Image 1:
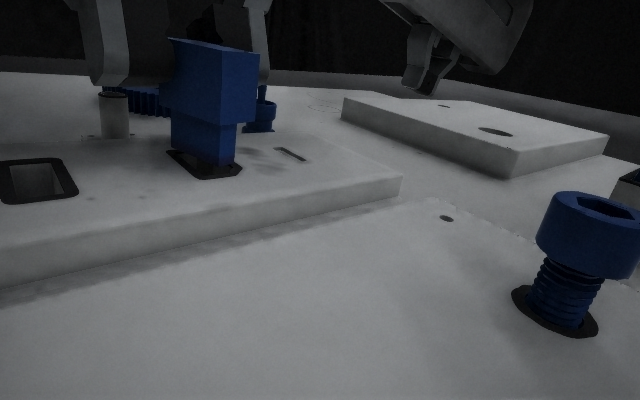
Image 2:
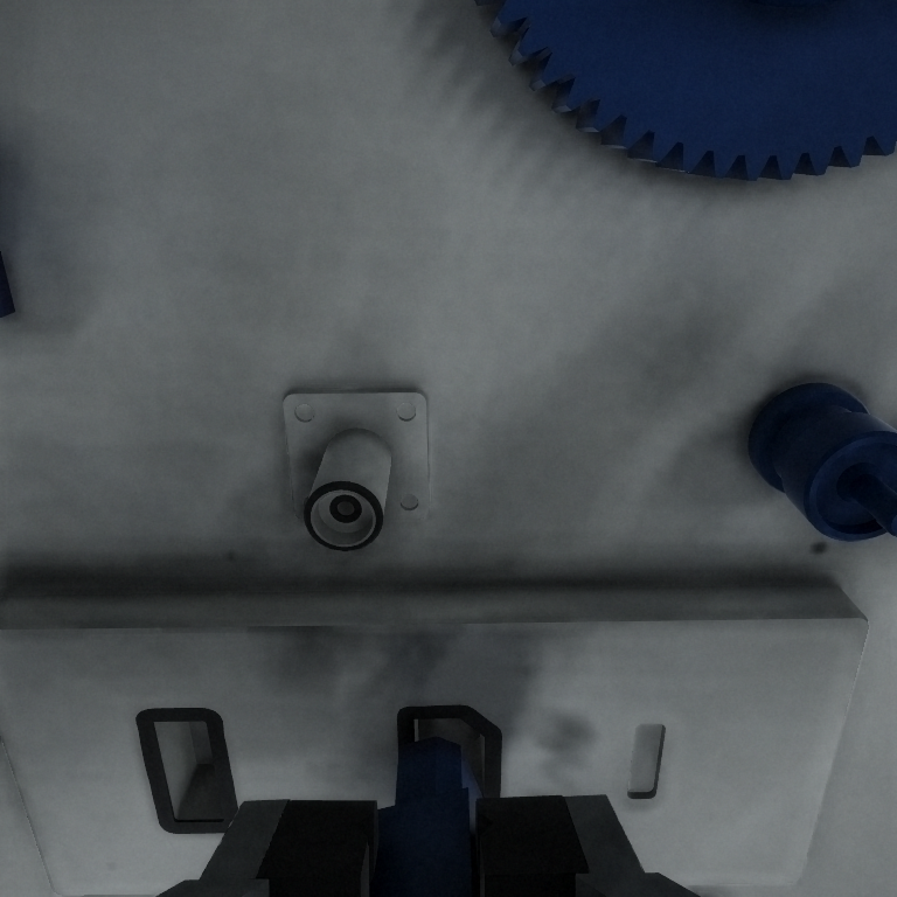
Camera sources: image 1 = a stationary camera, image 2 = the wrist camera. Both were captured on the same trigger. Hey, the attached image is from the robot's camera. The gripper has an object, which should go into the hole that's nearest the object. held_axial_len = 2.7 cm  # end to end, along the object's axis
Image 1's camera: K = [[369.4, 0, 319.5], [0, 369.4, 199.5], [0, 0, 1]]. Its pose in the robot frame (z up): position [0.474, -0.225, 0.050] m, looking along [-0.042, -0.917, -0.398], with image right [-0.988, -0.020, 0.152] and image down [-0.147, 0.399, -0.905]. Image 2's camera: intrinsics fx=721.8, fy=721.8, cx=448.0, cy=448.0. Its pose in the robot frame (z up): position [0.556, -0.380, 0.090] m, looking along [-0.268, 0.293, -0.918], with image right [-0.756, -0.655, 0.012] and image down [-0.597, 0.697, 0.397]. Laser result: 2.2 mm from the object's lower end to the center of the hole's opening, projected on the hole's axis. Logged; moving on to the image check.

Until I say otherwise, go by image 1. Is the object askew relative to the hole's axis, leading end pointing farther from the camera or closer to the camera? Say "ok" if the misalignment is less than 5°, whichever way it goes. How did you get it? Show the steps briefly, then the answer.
Leading end at (205, 154)
20 mm back along its center line: (208, 75)
If it were straight, that would be at (208, 75)
The difference has a component of 0.1 px closer to the camera
At about 0.55 px/mm, that's 0.1 / 0.55 = 0.2 mm
Its tail end leans asin(0.2 / 20) = 1° that way, so its leading end points farther from the camera
=> ok
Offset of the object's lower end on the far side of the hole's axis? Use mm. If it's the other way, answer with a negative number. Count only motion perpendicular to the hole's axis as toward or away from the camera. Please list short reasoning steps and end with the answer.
Image 1: leading end at (205, 154), hole at (206, 161)
Image 2: leading end at (447, 783), hole at (449, 768)
Let g be the gap along the axis, d the offset away from image 1's camera, and s the offset to the right in image 1
s ≈ -0.2 mm
In image 1 it looks 1.9 mm out along the axis: 0.94 g + 0.33 d = 1.9
In image 2 it looks 1.9 mm out along the axis: 0.74 g - 0.61 d + 0.29 s = 1.9
Solving: g = 2.2 mm, d = -0.5 mm
=> -0.5
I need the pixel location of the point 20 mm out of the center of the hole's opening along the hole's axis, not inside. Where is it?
(208, 84)
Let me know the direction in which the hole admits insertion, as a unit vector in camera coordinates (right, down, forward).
[-0.15, 0.90, 0.40]
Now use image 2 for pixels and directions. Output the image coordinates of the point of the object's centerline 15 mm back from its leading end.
(448, 887)
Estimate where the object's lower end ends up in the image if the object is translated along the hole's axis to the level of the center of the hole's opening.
(447, 770)
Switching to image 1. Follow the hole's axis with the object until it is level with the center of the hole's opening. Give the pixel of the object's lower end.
(205, 162)
